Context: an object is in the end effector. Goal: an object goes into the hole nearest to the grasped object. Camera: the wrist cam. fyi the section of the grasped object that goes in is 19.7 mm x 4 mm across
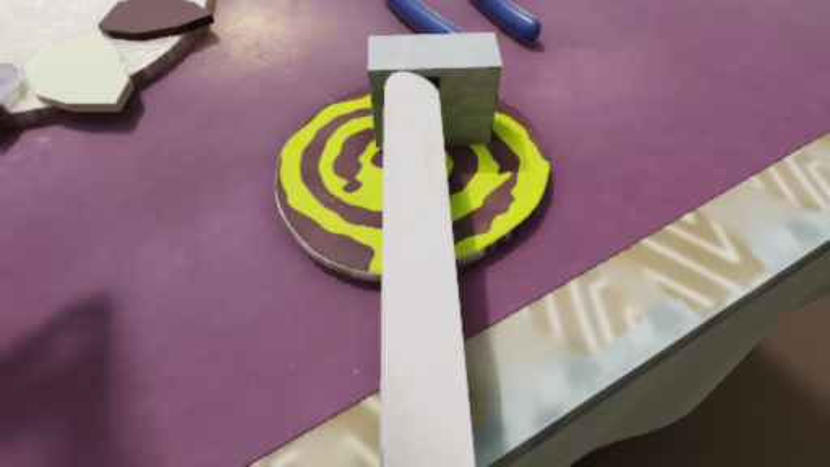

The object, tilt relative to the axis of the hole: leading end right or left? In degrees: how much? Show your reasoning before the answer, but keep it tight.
Leading end at (411, 77)
50 mm back along its center line: (415, 176)
If it were straight, that would be at (416, 177)
The difference has a component of 0.9 px left
At about 3.28 px/mm, that's 0.9 / 3.28 = 0.3 mm
Its tail end leans asin(0.3 / 50) = 0° that way
Answer: 0 degrees

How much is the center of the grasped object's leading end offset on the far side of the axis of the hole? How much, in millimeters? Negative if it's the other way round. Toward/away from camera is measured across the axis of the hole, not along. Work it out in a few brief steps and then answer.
Leading end at (411, 77), hole at (412, 83)
Gap along the axis ≈ 1.0 mm
Pushed straight in, it lands at (411, 75)
Its miss has a component of 7.5 px closer to the camera
Scale that way ≈ 2.29 px/mm
Offset = 7.5 / 2.29 = 3.3 mm
Answer: -3.3

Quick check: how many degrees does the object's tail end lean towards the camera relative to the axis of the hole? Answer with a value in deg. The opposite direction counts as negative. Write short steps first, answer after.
Leading end at (411, 77)
50 mm back along its center line: (415, 176)
If it were straight, that would be at (416, 177)
The difference has a component of 1.6 px closer to the camera
At about 2.26 px/mm, that's 1.6 / 2.26 = 0.7 mm
Its tail end leans asin(0.7 / 50) = 1° that way, so its leading end points farther from the camera
Answer: 1

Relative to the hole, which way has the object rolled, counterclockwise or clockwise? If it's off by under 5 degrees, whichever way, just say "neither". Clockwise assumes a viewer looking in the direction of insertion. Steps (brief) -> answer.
Across its leading end, its midline runs from (397, 73) to (425, 81)
Matched to the hole, that would run from (396, 77) to (425, 77)
So it's rolled about 20° clockwise
Answer: clockwise

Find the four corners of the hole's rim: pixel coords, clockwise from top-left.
(383, 78), (440, 76), (440, 88), (384, 90)

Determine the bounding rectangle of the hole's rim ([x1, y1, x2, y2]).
[383, 76, 440, 90]

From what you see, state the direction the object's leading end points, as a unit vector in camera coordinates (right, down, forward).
[-0.03, -0.79, 0.61]
